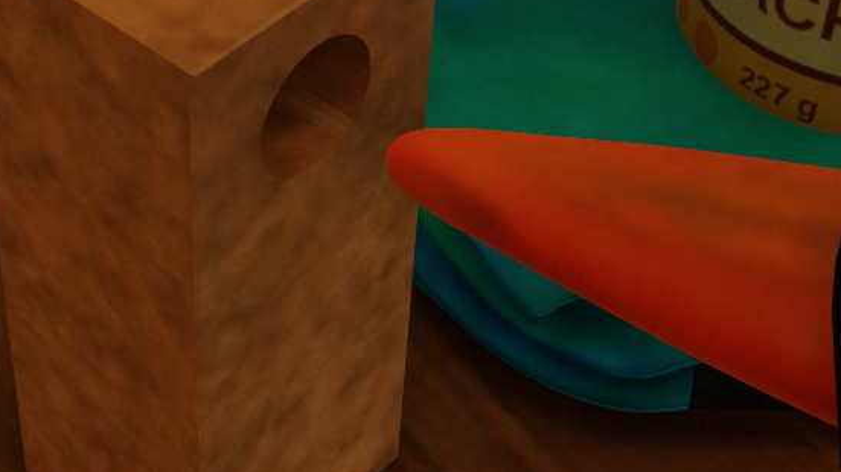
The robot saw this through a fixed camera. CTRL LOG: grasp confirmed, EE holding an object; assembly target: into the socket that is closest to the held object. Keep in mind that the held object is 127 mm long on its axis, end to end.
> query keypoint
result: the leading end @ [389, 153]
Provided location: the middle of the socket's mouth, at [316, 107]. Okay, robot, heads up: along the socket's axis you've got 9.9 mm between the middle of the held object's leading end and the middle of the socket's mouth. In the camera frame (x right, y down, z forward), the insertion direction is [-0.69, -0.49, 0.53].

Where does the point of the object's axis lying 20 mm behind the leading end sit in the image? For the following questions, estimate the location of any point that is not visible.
[546, 203]
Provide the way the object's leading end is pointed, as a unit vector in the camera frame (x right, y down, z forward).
[-0.79, -0.29, 0.54]
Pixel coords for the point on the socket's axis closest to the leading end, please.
[380, 148]
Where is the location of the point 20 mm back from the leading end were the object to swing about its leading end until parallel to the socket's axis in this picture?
[528, 239]
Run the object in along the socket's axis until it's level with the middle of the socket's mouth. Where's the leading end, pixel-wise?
[325, 112]
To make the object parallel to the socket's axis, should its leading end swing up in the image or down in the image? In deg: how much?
13° up
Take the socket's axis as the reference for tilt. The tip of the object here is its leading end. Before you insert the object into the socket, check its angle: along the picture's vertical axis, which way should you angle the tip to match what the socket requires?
Up
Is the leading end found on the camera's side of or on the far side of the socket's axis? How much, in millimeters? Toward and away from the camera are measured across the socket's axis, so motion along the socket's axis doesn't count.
2 mm to the far side
